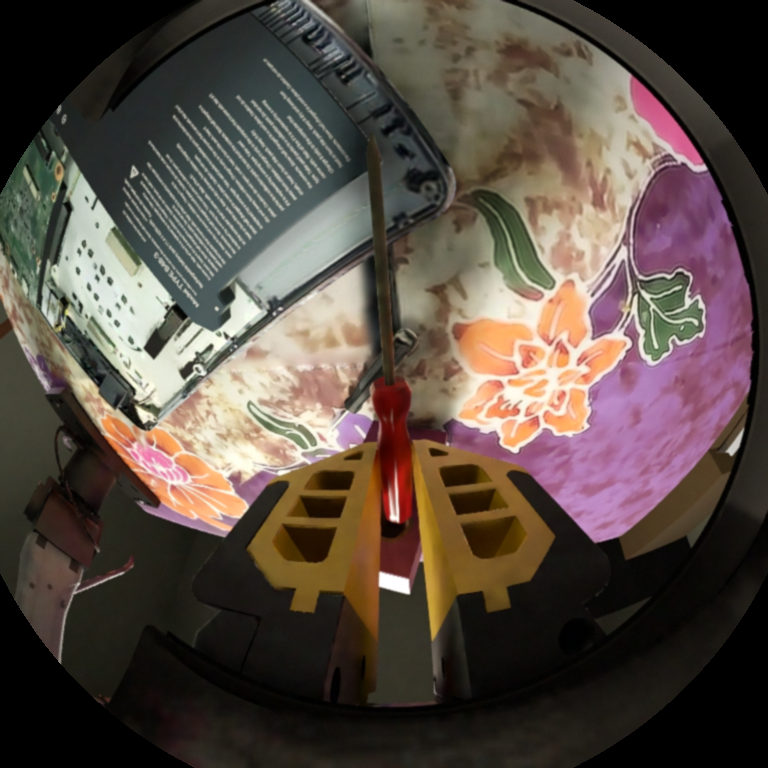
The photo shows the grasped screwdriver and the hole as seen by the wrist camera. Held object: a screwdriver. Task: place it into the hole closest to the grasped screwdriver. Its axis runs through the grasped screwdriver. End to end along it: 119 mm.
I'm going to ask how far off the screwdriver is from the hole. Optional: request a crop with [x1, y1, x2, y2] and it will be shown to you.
[340, 460, 470, 590]
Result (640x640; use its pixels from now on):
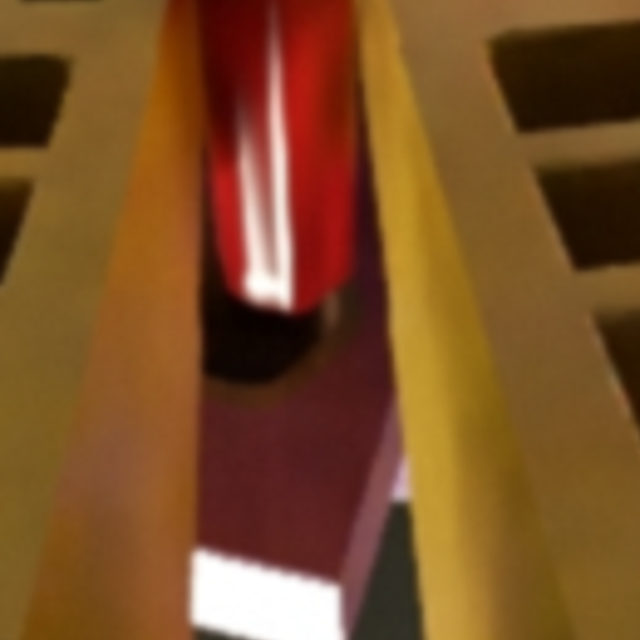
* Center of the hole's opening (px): (241, 296)
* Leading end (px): (288, 276)
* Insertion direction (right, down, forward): [0.09, 0.78, 0.62]
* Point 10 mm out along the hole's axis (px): (232, 243)
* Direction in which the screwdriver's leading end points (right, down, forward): [0.07, 0.87, 0.49]
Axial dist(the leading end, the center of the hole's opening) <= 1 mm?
No
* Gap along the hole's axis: 8.3 mm
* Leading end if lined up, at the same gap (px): (234, 253)
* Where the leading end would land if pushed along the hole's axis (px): (293, 319)
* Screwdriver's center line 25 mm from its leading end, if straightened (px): (269, 108)
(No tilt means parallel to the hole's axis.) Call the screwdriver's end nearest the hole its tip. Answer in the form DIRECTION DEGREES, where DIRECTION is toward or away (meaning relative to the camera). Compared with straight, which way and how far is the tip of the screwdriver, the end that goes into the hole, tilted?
toward 9
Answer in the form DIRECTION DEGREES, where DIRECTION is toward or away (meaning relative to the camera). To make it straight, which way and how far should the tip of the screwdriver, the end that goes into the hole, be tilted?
away 9
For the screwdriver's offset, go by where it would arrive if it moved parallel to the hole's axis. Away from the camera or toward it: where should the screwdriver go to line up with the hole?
Away from it
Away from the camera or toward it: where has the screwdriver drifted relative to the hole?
Toward it
